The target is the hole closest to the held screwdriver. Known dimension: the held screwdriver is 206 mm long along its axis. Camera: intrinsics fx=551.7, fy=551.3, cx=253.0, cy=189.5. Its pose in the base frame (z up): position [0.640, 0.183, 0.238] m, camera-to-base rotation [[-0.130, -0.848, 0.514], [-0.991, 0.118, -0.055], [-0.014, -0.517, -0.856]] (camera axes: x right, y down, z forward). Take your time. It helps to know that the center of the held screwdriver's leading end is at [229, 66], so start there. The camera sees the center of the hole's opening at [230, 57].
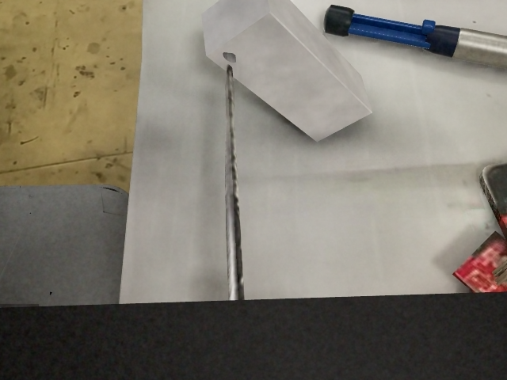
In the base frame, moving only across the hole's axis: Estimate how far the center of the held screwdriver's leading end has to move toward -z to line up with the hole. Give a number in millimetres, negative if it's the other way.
-4.3
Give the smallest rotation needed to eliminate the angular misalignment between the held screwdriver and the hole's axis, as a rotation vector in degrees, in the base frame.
[0, -2, 5]
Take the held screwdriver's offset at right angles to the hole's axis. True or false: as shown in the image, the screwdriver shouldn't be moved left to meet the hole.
True
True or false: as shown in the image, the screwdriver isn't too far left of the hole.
False
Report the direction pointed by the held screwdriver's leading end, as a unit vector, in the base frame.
[1.00, -0.09, -0.03]
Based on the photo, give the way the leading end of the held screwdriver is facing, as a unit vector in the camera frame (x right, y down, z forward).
[-0.04, -0.84, 0.54]
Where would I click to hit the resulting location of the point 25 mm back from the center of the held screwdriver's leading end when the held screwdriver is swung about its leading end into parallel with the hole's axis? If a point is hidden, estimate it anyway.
[236, 111]
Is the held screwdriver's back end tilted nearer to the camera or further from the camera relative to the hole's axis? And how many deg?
2° nearer
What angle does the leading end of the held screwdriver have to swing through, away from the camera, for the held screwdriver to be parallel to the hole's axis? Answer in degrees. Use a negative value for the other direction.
-2
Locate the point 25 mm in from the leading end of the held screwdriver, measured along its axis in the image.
[230, 110]
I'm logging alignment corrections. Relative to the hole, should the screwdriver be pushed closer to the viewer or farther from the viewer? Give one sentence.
It should be pushed closer to the viewer.
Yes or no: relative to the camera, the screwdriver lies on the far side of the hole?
Yes
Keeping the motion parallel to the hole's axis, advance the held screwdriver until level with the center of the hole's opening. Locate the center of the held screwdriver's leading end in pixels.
[229, 64]
